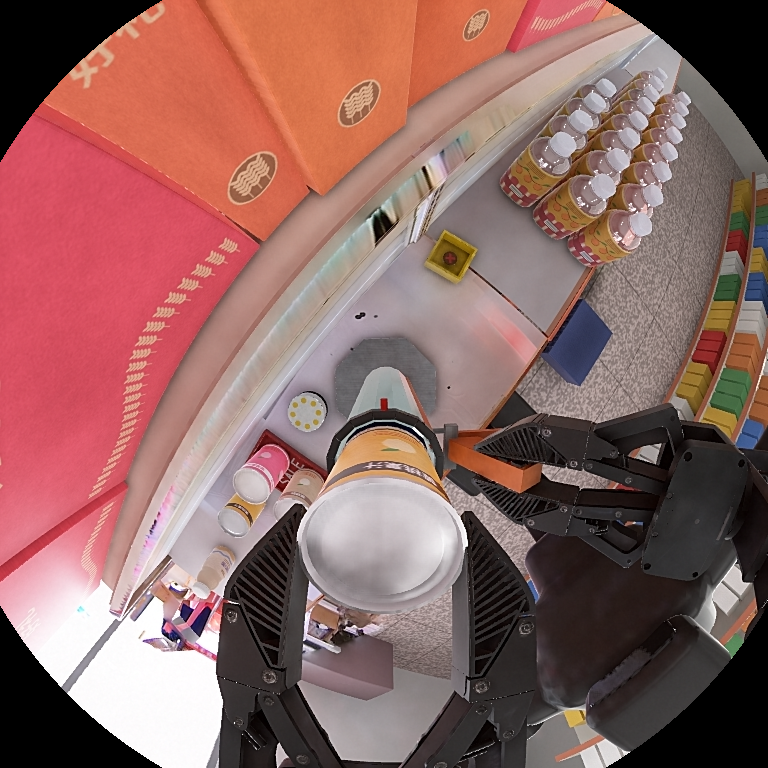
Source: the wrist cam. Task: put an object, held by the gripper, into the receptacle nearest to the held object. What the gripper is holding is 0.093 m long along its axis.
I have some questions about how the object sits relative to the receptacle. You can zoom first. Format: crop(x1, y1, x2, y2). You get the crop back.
crop(280, 380, 570, 670)
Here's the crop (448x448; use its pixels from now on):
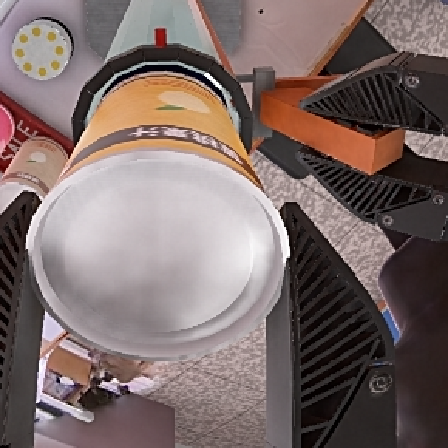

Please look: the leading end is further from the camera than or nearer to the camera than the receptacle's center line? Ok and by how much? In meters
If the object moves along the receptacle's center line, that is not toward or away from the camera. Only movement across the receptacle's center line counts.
Further, 0.0004 m

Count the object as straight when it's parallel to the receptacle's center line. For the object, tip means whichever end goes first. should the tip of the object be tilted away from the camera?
no
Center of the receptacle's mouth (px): (162, 135)
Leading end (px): (161, 143)
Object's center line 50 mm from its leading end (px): (159, 194)
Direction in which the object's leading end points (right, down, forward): [0.01, -0.05, 1.00]
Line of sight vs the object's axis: 19°
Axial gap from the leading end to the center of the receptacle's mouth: 0.0065 m
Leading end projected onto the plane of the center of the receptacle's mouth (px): (161, 136)
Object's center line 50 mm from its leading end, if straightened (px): (160, 210)
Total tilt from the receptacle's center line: 7°
